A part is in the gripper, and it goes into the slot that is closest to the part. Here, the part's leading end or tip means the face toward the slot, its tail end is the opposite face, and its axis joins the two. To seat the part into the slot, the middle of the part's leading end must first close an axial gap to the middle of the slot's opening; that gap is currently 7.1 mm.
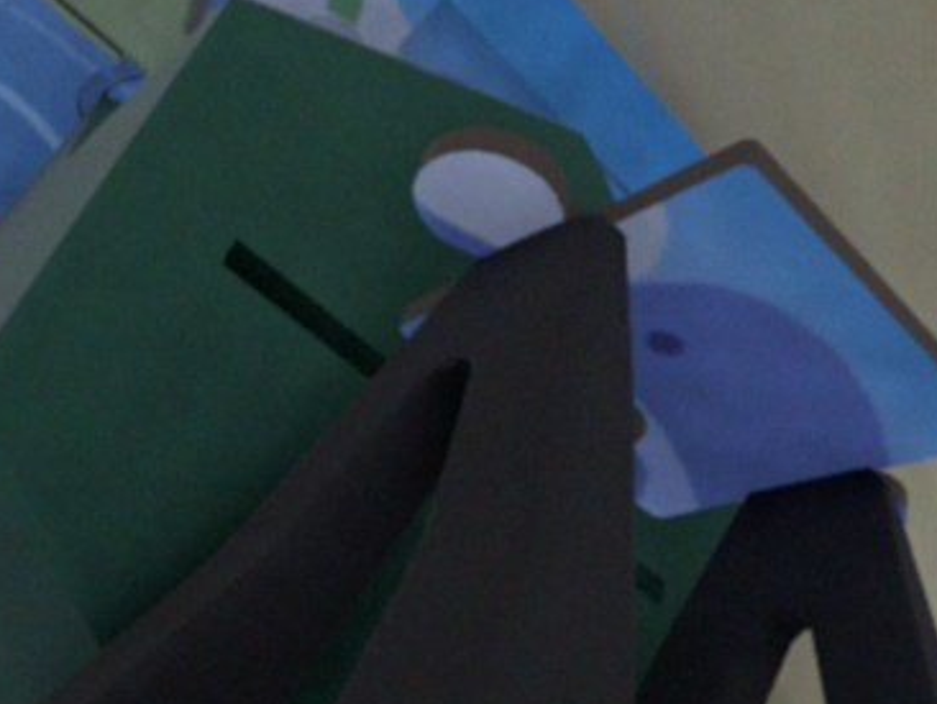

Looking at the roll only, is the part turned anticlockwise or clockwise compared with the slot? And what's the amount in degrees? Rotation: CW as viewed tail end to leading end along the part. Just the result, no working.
4 deg anticlockwise
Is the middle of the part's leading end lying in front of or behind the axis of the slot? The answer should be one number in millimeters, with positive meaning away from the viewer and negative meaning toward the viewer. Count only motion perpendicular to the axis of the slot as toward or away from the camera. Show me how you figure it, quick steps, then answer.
Leading end at (541, 422), slot at (475, 446)
Gap along the axis ≈ 7.1 mm
Pushed straight in, it lands at (495, 437)
Its miss has a component of 21.1 px away from the viewer
Scale that way ≈ 6.52 px/mm
Offset = 21.1 / 6.52 = 3.2 mm
Final answer: 3.2
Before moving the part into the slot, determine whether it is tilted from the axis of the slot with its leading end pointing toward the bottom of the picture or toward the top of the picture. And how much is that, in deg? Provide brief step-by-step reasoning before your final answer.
Leading end at (541, 422)
30 mm back along its center line: (790, 339)
If it were straight, that would be at (790, 337)
The difference has a component of 2.3 px toward the bottom of the picture
At about 11.72 px/mm, that's 2.3 / 11.72 = 0.2 mm
Its tail end leans asin(0.2 / 30) = 0° that way
Final answer: 0 deg
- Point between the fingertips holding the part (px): (702, 371)
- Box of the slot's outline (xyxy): [221, 237, 665, 607]
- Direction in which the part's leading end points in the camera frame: [-0.69, 0.23, 0.69]
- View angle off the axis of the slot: 45 deg
